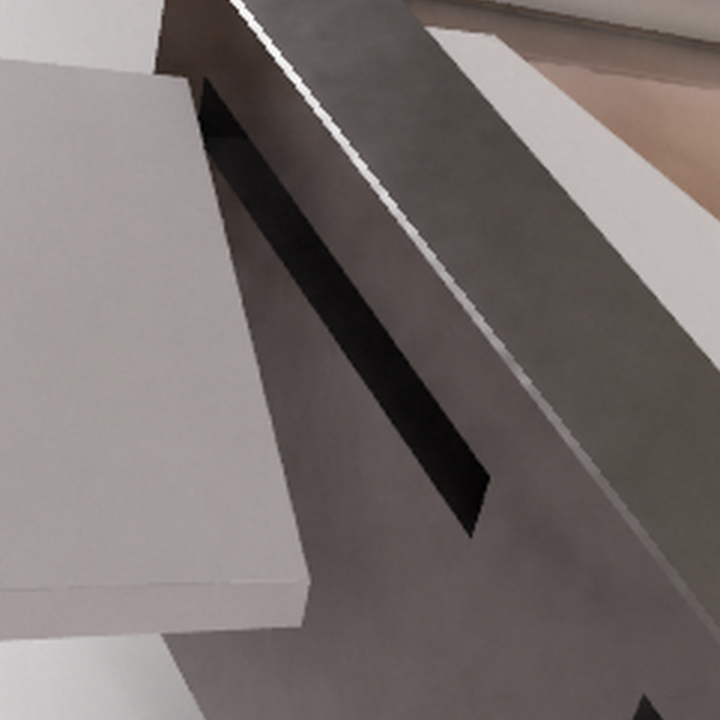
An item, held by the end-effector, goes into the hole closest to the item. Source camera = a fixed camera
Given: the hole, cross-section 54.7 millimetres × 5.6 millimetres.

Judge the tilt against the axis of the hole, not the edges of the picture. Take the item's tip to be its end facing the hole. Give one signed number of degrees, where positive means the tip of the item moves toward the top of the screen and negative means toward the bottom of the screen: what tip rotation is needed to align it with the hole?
2
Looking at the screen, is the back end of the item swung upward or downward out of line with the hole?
upward
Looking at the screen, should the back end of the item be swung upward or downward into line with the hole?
downward
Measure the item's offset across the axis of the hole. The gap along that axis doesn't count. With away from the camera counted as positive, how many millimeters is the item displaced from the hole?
-1.7 mm
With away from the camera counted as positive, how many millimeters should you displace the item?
1.7 mm
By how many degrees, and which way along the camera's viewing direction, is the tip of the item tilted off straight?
11° toward the camera
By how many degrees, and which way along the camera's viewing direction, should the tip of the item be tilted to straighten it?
11° away from the camera
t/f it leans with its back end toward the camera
false
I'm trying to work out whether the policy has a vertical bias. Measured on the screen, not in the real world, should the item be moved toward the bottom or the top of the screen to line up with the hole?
Top
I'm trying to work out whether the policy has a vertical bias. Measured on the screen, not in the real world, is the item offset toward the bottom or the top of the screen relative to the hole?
Bottom
